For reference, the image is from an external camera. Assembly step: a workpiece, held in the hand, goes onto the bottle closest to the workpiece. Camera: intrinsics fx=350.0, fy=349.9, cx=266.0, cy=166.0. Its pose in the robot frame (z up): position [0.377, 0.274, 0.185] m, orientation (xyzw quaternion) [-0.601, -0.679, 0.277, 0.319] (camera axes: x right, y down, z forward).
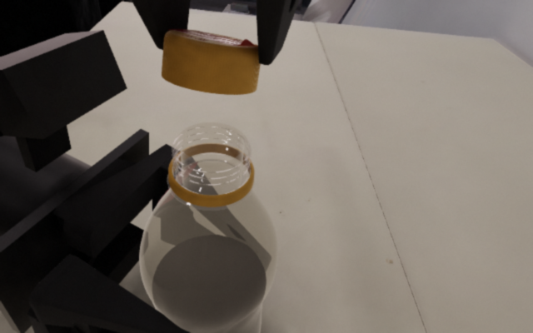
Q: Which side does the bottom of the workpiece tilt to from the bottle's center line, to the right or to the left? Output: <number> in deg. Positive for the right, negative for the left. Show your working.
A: Bottom at x=210, y=80
10 mm back along its center line: x=213, y=48
If it were straight, that would be at x=210, y=50
The difference has a component of 3.6 px to the right
At about 3.37 px/mm, that's 3.6 / 3.37 = 1.1 mm
Its top leans asin(1.1 / 10) = 6° that way, so its bottom points to the left
Answer: -6

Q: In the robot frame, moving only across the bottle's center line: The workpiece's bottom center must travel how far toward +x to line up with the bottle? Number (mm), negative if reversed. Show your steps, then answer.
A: Move to the right ≈ 0.7 mm, along [-0.19, 0.98, 0.00]
Move away from the viewer ≈ -5.5 mm, along [-0.98, -0.19, 0.00]
x: 0.7 × -0.19 + -5.5 × -0.98 = 5.3 mm
Answer: 5.3

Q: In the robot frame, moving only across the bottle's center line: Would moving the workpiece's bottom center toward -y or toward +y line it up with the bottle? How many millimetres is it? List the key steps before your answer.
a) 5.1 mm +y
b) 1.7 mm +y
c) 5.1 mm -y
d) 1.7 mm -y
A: Move to the right ≈ 0.7 mm, along [-0.19, 0.98, 0.00]
Move away from the viewer ≈ -5.5 mm, along [-0.98, -0.19, 0.00]
y: 0.7 × 0.98 + -5.5 × -0.19 = 1.7 mm
Answer: b

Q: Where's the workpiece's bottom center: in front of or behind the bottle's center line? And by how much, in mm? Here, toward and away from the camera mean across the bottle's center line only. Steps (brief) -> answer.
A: Bottom at x=210, y=80, bottle at x=212, y=141
Gap along the axis ≈ 19.8 mm
Pushed straight on, it lands at x=210, y=132
Its miss has a component of 9.3 px away from the viewer
Scale that way ≈ 1.69 px/mm
Offset = 9.3 / 1.69 = 5.5 mm
Answer: Behind, 5.5 mm

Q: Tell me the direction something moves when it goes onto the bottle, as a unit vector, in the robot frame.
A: [0.00, 0.00, -1.00]

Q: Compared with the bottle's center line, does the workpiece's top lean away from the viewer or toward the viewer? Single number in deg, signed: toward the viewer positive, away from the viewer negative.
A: -14

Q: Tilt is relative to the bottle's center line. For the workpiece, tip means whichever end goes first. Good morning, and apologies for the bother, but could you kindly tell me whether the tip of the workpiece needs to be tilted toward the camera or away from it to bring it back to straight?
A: Away

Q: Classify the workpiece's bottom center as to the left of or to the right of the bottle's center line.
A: Left

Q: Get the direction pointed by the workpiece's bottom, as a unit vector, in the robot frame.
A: [0.26, -0.06, -0.96]

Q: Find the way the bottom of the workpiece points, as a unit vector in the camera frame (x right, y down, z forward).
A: [-0.17, 0.89, 0.42]

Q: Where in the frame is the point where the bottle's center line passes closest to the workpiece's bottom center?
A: x=212, y=89

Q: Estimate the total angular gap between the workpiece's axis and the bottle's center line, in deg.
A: 15°
